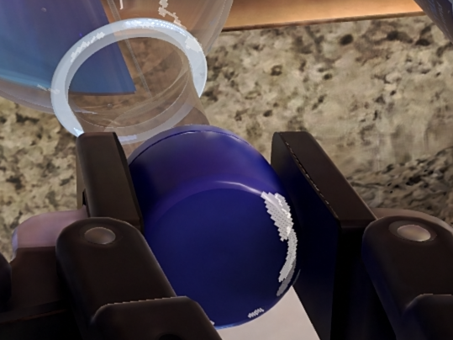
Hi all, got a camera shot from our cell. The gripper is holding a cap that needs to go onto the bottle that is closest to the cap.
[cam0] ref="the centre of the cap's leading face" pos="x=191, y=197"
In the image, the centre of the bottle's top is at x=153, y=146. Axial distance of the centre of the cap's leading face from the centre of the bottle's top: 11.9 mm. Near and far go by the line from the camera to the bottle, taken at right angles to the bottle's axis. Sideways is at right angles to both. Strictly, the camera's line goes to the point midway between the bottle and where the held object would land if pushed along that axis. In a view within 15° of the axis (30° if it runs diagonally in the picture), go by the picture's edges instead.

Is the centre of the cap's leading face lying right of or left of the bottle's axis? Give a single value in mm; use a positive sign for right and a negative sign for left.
2.9
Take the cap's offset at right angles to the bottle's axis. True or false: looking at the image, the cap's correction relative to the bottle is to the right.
False
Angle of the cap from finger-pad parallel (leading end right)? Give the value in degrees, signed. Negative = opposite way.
-2
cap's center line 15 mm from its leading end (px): x=209, y=237
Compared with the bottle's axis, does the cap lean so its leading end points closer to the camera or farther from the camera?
farther
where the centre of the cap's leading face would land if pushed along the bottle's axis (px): x=172, y=152
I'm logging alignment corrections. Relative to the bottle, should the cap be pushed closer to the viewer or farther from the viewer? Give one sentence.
It should be pushed closer to the viewer.
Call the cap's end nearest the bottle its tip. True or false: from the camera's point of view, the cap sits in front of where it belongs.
False
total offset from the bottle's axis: 4.4 mm
